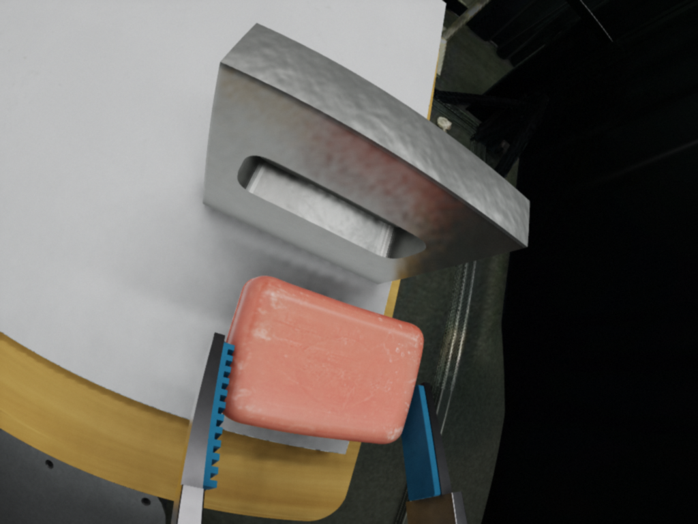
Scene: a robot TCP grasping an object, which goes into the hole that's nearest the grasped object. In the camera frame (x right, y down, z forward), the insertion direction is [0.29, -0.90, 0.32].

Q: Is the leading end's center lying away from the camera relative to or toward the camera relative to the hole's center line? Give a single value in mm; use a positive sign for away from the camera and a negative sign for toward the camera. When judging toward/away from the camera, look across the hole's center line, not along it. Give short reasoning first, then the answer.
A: Leading end at (340,302), hole at (331,213)
Gap along the axis ≈ 30.7 mm
Pushed straight in, it lands at (361,236)
Its miss has a component of 11.9 px away from the camera
Scale that way ≈ 1.0 px/mm
Offset = 11.9 / 1.0 = 11.9 mm
Answer: 11.9
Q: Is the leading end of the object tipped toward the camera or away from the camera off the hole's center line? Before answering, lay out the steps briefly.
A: If it were straight, the object would be seen about 78° from end-on
It's seen about 81° from end-on
Its rear end leans 81 - 78 = 3° away from the camera, so its leading end points toward the camera
Answer: toward
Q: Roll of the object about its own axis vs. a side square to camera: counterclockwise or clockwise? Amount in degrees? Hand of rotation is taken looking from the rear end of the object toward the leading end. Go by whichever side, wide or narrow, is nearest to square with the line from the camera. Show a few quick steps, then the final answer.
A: Across its leading end, its midline runs from (257,273) to (409,324)
Square to the camera, that would run from (257,280) to (424,323)
So it's rolled about 24° clockwise
Answer: clockwise, 24°
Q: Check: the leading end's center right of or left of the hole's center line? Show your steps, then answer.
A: Leading end at (340,302), hole at (331,213)
Gap along the axis ≈ 30.7 mm
Pushed straight in, it lands at (361,236)
Its miss has a component of 36.0 px right
Scale that way ≈ 2.38 px/mm
Offset = 36.0 / 2.38 = 15.1 mm
Answer: right
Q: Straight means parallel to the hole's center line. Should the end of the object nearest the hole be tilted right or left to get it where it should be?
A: right
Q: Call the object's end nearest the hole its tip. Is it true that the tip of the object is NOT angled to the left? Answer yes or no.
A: no
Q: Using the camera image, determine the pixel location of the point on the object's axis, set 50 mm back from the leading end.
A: (310,421)
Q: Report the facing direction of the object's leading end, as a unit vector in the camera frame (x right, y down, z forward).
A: [0.24, -0.93, 0.29]
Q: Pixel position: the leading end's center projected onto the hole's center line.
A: (306,284)
